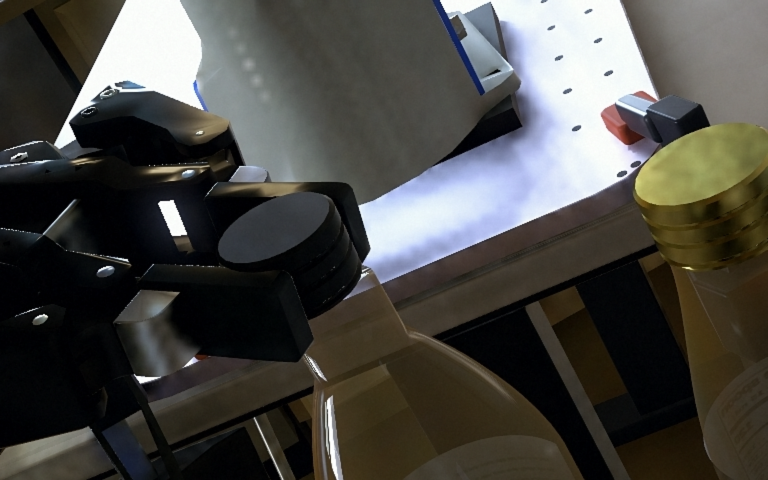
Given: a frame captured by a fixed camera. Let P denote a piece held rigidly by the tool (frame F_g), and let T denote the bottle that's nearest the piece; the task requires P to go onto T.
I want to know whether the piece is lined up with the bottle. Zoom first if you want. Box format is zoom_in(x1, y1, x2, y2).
zoom_in(200, 180, 440, 420)
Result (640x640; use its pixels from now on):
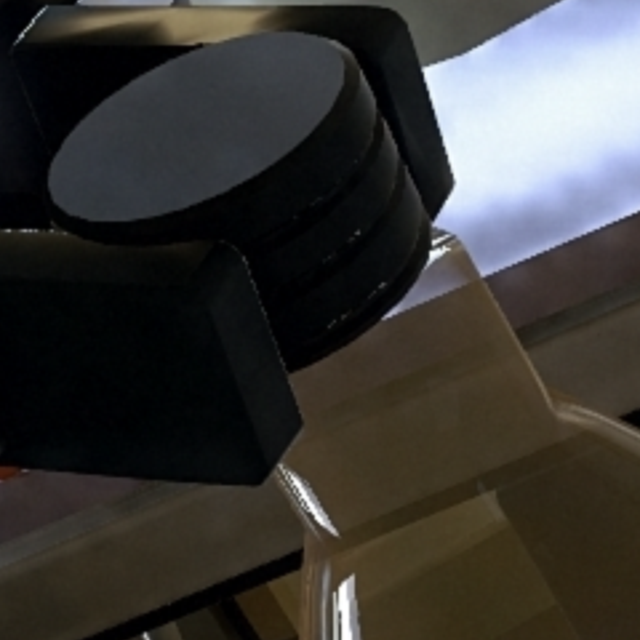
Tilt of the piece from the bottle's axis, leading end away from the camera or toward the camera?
away
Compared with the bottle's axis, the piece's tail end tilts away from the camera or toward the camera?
toward
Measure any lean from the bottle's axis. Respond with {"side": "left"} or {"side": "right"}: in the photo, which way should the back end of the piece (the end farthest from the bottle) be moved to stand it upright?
{"side": "left"}
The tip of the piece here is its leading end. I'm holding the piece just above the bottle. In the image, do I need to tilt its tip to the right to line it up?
Yes
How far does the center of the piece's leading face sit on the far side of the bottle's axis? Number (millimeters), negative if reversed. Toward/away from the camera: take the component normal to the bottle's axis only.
+1
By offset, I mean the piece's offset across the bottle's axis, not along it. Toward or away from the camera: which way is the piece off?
Away from the camera
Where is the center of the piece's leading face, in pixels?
(277, 290)
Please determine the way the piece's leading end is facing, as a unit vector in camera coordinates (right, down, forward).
[0.36, 0.80, 0.48]
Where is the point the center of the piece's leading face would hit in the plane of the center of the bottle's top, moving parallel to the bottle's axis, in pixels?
(301, 330)
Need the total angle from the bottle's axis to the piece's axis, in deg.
5
